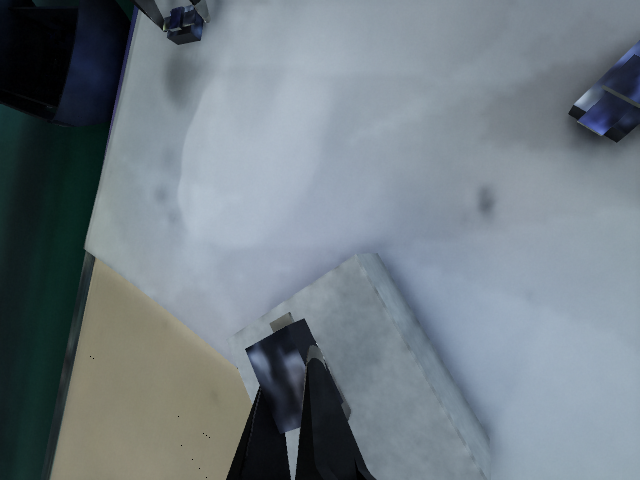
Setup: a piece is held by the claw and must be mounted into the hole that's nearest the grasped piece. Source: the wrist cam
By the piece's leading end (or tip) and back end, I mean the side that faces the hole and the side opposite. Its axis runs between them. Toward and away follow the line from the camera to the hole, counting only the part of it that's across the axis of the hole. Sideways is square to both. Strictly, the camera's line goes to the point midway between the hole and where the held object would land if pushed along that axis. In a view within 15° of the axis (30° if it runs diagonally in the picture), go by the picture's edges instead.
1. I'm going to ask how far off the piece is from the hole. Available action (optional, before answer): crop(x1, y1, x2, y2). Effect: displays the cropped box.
crop(160, 160, 480, 480)
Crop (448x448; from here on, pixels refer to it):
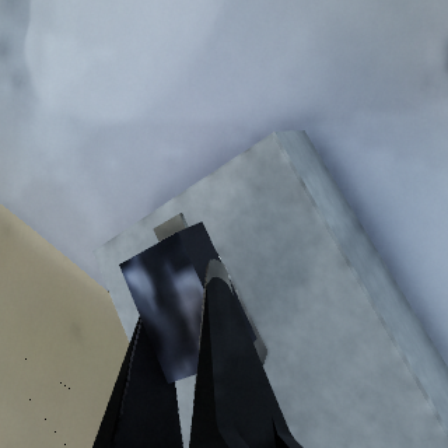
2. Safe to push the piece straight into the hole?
Not yet. Tilt the piece's back end 3° to the near side, pivoting on its leading end. Turn it 2° counterclockwise, as seen from its back end. Shift the piece 8.6 mm toward the bottom of the picture and 24.7 mm to the far side. Then push it straight in.
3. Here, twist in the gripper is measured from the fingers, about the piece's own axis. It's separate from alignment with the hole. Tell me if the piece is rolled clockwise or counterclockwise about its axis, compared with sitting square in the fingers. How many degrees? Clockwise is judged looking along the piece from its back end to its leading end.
1° clockwise
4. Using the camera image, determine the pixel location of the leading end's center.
[205, 286]
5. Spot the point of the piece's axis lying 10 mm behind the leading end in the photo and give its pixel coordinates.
[179, 303]
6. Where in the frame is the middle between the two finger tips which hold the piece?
[184, 277]
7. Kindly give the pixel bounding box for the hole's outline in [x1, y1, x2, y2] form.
[179, 259, 265, 380]
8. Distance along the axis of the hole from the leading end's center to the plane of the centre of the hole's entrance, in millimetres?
30.8 mm
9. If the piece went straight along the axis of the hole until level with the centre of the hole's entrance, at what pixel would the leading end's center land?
[259, 250]
